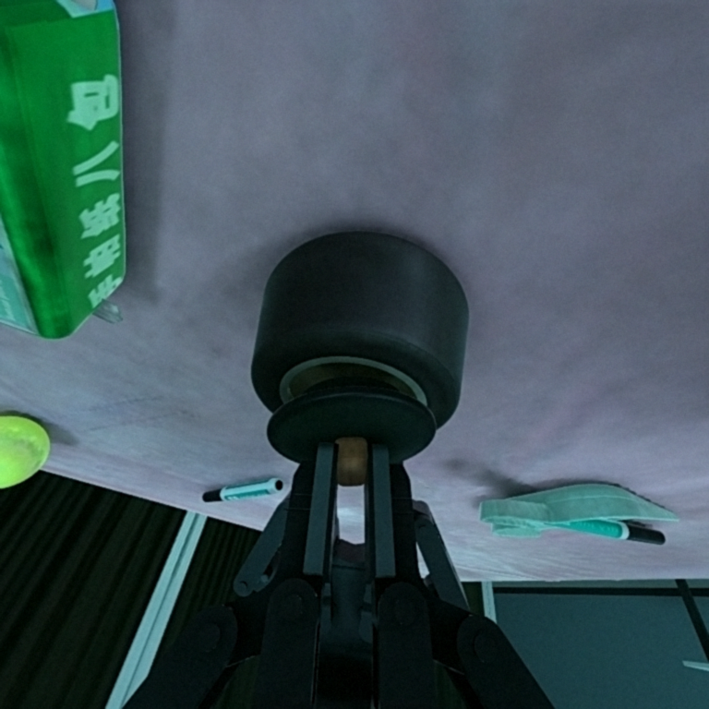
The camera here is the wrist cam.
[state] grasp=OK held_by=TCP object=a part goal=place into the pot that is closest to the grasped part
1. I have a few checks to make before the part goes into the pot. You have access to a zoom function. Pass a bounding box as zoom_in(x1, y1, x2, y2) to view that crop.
zoom_in(280, 280, 510, 510)
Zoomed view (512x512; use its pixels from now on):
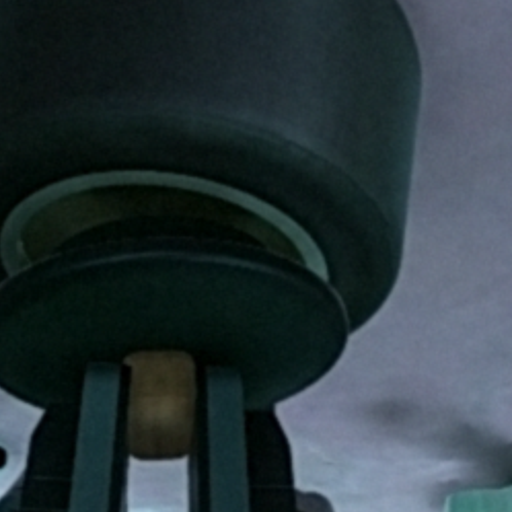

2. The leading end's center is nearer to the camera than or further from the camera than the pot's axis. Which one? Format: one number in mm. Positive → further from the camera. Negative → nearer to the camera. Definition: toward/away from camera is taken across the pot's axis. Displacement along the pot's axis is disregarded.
-6

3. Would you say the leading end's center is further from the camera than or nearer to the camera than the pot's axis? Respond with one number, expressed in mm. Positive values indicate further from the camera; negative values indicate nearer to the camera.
-6

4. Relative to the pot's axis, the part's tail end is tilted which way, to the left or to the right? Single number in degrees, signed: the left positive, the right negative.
-9

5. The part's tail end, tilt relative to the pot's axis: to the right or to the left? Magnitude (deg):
9° right

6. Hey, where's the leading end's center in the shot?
(159, 285)

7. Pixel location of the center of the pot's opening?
(160, 276)

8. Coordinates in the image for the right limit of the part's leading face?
(277, 286)

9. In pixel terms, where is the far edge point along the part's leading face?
(151, 341)

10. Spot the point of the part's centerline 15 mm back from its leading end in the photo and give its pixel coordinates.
(161, 366)

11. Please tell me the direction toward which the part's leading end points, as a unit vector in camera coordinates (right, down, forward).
[-0.03, -0.77, 0.64]

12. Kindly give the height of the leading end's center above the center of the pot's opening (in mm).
5

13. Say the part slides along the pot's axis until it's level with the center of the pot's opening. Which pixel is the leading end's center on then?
(162, 258)
